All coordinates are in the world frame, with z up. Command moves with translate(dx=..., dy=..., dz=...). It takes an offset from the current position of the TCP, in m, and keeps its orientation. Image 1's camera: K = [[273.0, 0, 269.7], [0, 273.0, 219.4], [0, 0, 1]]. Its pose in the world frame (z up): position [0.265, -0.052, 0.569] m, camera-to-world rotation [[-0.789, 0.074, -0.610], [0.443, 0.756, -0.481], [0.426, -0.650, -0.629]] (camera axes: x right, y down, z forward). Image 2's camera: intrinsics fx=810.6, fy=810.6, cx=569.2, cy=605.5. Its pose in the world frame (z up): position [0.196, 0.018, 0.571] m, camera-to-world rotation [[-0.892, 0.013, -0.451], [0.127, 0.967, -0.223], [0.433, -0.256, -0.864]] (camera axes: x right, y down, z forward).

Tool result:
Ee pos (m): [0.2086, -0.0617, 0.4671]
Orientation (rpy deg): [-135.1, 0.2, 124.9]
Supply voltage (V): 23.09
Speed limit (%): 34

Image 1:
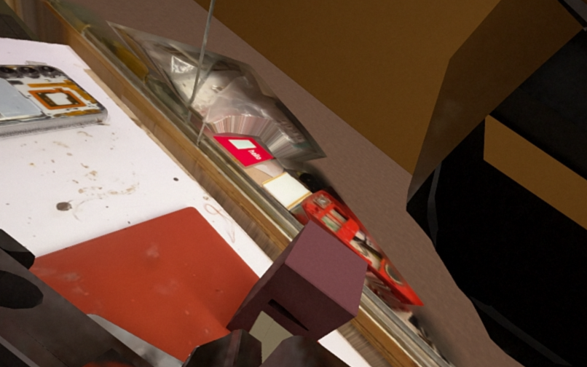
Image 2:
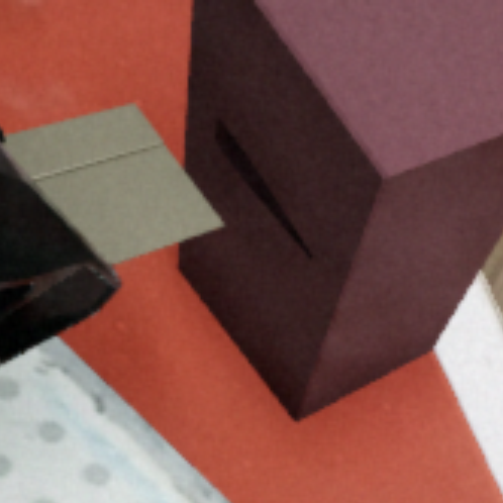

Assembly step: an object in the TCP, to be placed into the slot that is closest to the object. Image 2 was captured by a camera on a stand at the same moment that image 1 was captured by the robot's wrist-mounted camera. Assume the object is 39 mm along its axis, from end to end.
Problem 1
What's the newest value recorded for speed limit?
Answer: 34%
